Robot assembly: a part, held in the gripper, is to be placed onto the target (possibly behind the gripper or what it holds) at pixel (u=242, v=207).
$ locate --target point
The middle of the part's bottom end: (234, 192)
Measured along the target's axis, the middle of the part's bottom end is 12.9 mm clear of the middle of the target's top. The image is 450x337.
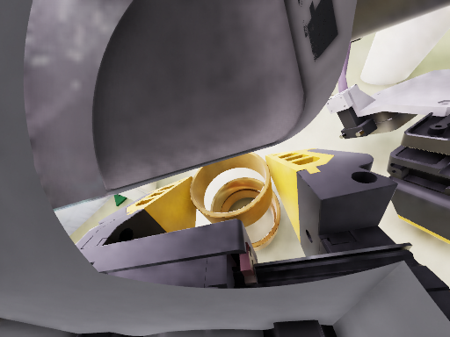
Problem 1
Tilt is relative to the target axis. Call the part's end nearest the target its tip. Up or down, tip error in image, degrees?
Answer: Down 10°
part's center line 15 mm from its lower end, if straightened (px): (230, 185)
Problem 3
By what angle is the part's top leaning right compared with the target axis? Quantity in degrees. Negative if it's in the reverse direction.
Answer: -1
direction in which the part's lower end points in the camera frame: [0.31, 0.66, 0.68]
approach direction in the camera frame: [0.30, 0.53, 0.79]
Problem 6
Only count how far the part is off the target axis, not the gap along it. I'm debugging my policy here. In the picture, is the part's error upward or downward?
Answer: Upward
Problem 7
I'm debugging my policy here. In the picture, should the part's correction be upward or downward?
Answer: Downward
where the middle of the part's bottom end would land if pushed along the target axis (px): (237, 197)
